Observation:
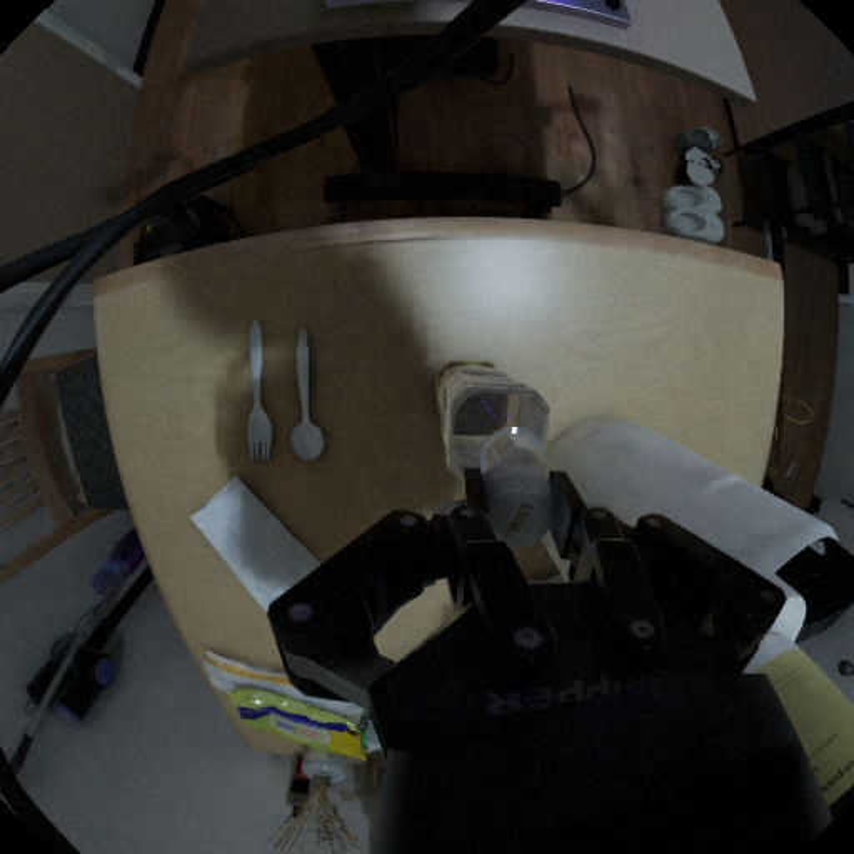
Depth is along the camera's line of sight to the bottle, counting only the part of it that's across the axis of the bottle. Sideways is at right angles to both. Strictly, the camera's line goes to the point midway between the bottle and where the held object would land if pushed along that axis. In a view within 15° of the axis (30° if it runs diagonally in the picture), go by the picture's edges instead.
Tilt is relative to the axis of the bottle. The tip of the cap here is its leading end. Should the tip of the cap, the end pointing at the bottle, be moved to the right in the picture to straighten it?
No
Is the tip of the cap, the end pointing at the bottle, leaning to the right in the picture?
Yes
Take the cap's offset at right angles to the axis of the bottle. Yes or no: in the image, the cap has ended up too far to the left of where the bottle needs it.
Yes
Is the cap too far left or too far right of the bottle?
left
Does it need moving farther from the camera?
No.
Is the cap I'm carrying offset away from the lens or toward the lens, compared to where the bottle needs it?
It's offset away from the lens.
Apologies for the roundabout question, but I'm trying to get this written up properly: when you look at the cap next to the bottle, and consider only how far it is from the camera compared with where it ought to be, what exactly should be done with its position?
Move it closer to the camera
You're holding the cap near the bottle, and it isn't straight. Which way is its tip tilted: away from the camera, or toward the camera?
toward
